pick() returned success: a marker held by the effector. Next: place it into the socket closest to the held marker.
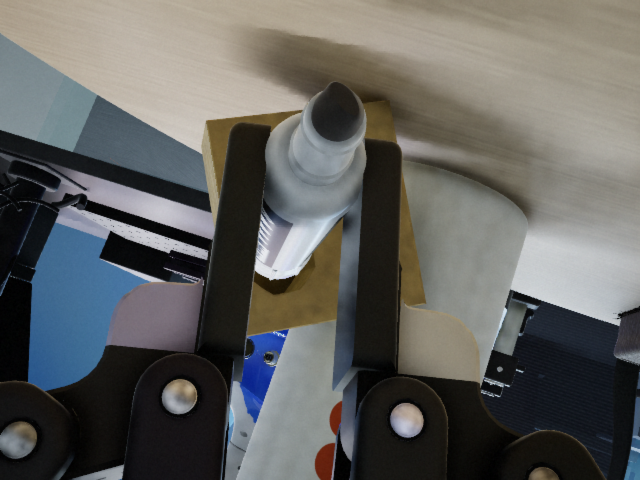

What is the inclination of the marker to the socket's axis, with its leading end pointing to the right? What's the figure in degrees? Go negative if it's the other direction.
5
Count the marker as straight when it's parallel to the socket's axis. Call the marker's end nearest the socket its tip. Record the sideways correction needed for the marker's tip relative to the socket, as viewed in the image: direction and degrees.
Left, 5°
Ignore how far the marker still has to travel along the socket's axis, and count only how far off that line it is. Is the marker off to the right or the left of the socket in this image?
The left
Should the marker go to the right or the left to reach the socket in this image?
The right
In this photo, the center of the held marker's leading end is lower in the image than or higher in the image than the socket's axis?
higher
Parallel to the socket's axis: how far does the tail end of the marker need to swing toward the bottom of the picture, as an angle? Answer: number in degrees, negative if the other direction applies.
3
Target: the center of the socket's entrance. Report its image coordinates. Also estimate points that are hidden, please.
(280, 259)
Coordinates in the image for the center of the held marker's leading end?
(277, 246)
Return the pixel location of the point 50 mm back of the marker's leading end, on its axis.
(293, 211)
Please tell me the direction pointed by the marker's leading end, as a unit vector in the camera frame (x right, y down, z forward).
[-0.13, 0.15, 0.98]
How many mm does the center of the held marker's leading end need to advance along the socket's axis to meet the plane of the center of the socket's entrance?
Hard to tell from nearly end-on: probably 25 to 49 mm. A look from the side would help.
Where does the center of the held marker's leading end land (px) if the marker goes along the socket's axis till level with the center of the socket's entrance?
(261, 256)
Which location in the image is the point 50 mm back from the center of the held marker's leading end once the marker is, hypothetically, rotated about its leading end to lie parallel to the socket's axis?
(313, 223)
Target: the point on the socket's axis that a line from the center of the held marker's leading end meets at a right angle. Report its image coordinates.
(300, 249)
